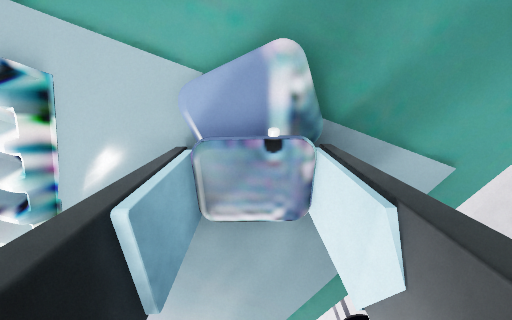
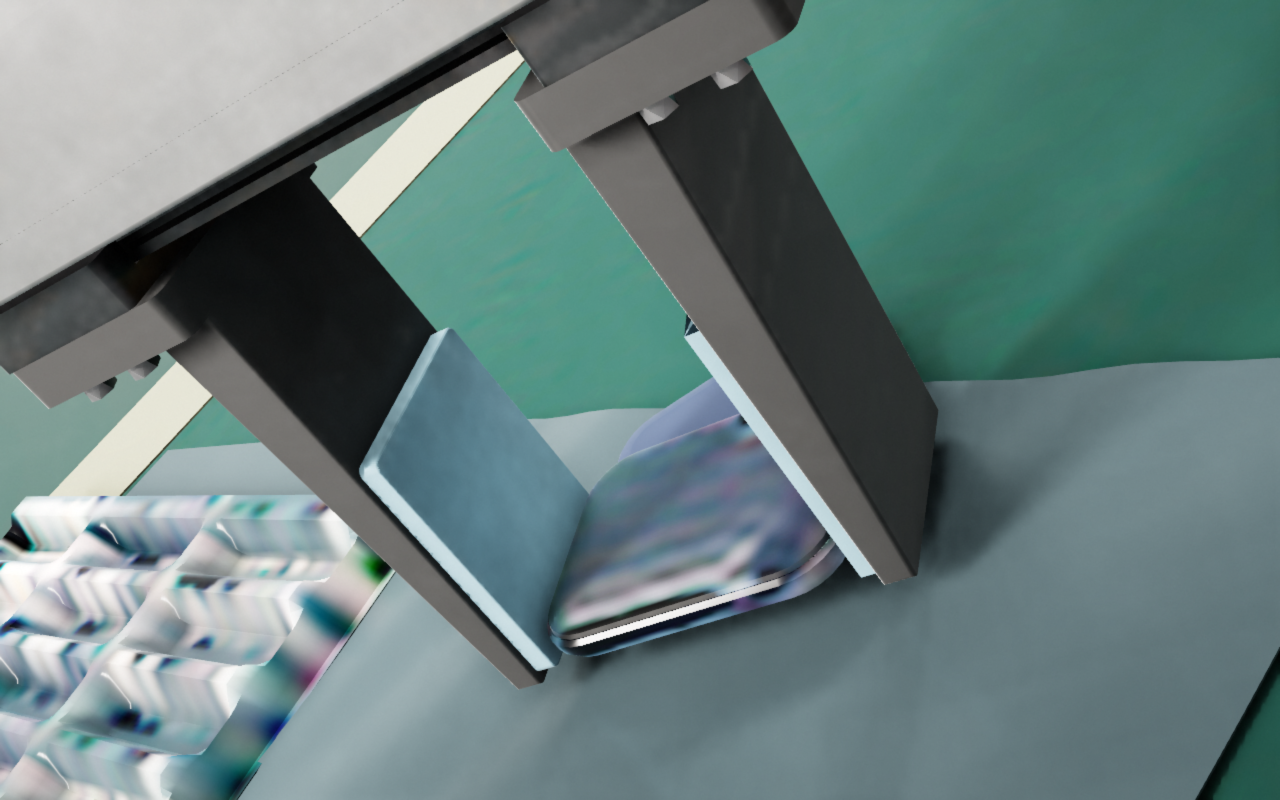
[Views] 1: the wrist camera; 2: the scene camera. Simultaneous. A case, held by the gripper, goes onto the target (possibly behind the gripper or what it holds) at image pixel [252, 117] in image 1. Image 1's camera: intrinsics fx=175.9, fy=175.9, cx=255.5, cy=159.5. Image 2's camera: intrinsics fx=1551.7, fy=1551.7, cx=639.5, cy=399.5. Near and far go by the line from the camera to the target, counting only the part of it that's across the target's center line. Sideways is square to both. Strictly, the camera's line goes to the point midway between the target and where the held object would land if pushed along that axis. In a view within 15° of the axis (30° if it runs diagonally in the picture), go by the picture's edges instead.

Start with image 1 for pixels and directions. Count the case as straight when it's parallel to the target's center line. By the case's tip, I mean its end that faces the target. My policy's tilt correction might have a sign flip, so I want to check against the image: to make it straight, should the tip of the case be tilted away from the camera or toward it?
The tip should be tilted toward the camera.

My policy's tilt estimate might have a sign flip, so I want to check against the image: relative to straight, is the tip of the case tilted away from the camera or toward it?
The tip is tilted away from the camera.

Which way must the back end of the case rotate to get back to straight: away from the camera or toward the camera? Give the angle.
Away from the camera, 2°

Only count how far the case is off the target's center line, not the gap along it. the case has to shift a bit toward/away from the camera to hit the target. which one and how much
toward, 22.2 mm
